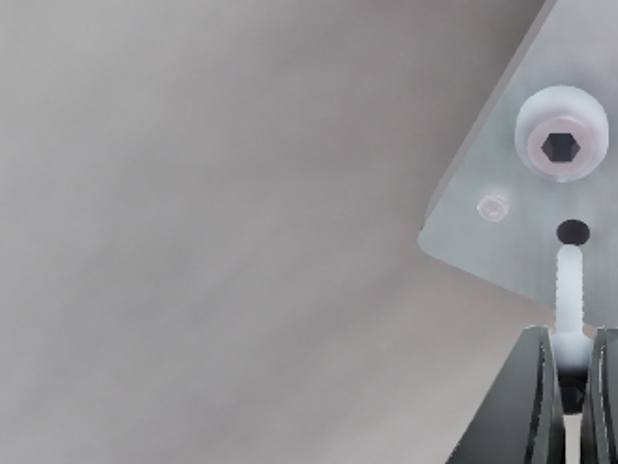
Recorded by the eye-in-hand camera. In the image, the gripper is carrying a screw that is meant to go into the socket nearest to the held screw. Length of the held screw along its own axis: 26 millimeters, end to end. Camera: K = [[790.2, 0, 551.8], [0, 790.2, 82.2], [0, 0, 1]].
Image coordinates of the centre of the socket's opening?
(573, 233)
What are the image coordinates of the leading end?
(569, 252)
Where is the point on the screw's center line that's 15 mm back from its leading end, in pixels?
(569, 328)
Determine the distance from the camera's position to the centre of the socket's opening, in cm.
11.9 cm
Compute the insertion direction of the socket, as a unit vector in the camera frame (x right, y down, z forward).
[0.05, -0.47, 0.88]
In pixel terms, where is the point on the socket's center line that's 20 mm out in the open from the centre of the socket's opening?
(569, 334)
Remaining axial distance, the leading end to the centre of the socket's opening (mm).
1.9 mm
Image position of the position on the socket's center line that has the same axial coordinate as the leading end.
(572, 241)
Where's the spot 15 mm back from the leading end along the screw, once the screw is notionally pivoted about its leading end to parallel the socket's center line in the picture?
(566, 328)
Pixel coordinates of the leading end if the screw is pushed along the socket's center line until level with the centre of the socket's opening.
(570, 244)
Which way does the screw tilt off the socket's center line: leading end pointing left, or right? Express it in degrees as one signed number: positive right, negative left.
-1
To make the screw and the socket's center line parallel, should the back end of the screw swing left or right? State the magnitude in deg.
1 degree left
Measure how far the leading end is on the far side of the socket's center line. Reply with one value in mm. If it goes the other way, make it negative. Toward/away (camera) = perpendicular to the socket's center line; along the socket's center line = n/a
2.1
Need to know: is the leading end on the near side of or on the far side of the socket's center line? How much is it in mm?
2.1 mm to the far side
